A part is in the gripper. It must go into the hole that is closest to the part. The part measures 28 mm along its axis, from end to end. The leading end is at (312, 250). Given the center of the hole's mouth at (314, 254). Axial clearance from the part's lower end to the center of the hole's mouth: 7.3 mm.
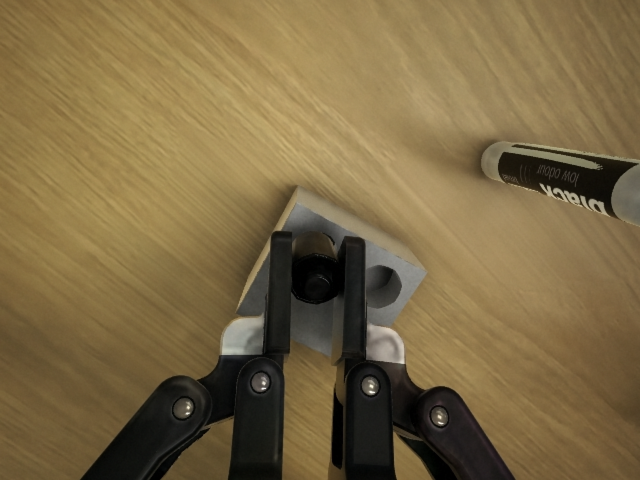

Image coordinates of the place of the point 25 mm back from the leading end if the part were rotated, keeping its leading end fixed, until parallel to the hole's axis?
(313, 277)
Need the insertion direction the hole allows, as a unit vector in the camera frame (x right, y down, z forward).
[-0.03, -0.30, 0.95]
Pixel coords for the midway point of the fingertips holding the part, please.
(317, 244)
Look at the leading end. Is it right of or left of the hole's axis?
Left
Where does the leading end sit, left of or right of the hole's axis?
Left
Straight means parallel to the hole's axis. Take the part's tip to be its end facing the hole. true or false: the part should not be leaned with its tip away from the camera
false
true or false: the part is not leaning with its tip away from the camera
true
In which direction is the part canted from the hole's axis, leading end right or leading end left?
Left
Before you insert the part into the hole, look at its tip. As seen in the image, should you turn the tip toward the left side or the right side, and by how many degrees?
The right side, 1.8 degrees
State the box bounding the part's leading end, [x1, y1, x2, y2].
[290, 230, 334, 270]
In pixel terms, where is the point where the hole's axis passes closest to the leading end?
(314, 260)
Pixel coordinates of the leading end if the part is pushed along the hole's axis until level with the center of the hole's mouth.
(311, 244)
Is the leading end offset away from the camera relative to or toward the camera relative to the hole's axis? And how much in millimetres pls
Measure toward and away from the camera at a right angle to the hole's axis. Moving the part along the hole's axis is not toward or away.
Toward, 4.0 mm
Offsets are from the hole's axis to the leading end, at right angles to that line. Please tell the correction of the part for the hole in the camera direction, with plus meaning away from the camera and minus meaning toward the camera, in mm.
+4.0 mm
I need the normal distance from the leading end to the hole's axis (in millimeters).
4.1 mm
